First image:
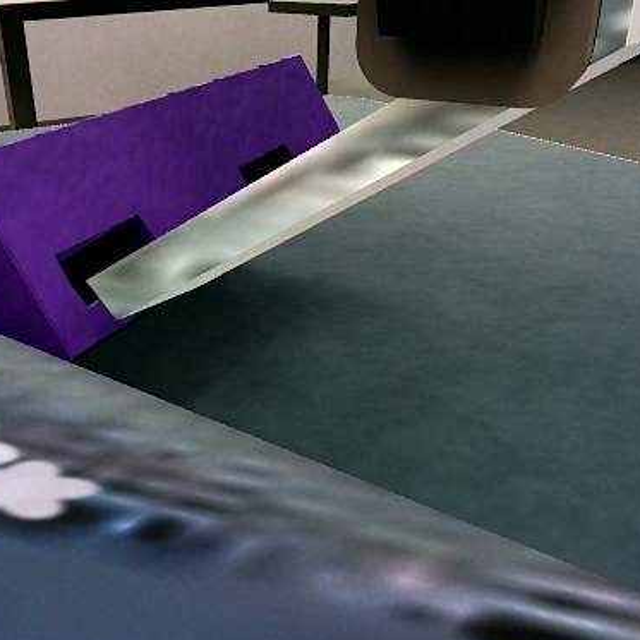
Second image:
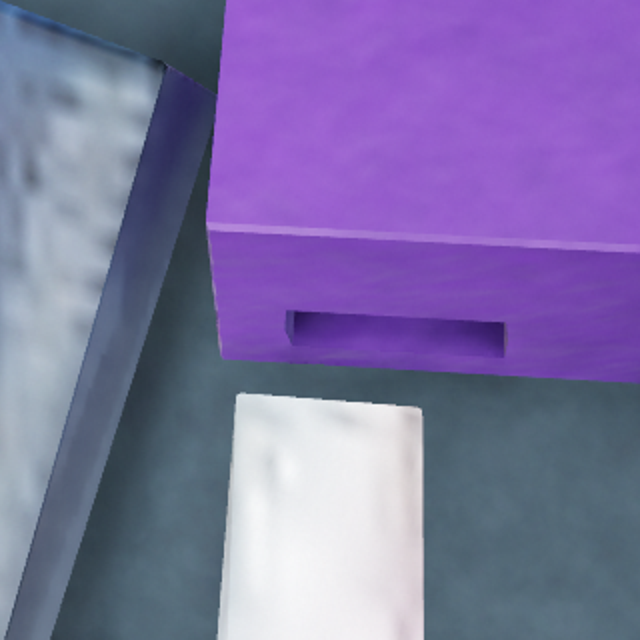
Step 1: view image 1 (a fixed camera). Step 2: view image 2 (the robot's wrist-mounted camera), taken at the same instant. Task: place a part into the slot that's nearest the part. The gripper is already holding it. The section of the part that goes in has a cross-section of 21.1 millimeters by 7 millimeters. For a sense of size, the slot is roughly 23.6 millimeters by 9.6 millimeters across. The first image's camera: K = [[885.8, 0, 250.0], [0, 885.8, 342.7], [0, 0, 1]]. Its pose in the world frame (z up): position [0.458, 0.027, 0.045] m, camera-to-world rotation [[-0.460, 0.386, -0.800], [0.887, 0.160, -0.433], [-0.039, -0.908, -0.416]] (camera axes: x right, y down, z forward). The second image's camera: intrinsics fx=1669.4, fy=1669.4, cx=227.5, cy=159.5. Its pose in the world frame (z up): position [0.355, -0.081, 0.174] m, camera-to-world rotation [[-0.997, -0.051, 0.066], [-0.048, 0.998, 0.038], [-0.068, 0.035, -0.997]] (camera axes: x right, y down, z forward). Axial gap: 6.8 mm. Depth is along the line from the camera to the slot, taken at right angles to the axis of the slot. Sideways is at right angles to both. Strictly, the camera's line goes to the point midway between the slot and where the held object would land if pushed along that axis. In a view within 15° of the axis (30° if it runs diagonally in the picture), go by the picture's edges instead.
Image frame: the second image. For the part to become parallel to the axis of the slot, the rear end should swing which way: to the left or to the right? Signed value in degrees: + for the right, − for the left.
-1

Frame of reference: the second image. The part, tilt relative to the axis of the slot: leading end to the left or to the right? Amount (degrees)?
1° left

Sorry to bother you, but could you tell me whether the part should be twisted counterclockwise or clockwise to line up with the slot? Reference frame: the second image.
Counterclockwise

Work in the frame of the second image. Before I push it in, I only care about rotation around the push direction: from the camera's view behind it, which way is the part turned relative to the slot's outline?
Clockwise

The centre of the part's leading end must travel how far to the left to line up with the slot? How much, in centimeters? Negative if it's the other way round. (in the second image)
-0.7

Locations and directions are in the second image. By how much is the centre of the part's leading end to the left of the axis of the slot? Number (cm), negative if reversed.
0.7

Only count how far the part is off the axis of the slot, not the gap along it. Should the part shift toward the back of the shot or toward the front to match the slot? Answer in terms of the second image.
Toward the front

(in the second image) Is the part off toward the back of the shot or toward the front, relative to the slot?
Toward the back

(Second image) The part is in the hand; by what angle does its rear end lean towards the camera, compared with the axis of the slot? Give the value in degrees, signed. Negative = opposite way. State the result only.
1

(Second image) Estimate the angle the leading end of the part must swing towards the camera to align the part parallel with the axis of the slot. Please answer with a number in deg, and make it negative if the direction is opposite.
1
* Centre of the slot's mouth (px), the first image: (114, 258)
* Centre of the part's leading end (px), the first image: (137, 288)
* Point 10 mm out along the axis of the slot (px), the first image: (156, 234)
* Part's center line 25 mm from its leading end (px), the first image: (260, 219)
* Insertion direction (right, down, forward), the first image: [-0.74, 0.33, 0.58]
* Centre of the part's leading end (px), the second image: (328, 411)
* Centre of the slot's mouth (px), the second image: (396, 334)
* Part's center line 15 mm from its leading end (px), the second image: (322, 549)
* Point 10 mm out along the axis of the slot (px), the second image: (393, 424)
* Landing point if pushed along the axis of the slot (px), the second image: (331, 351)
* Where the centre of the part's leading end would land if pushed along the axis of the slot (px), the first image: (108, 303)
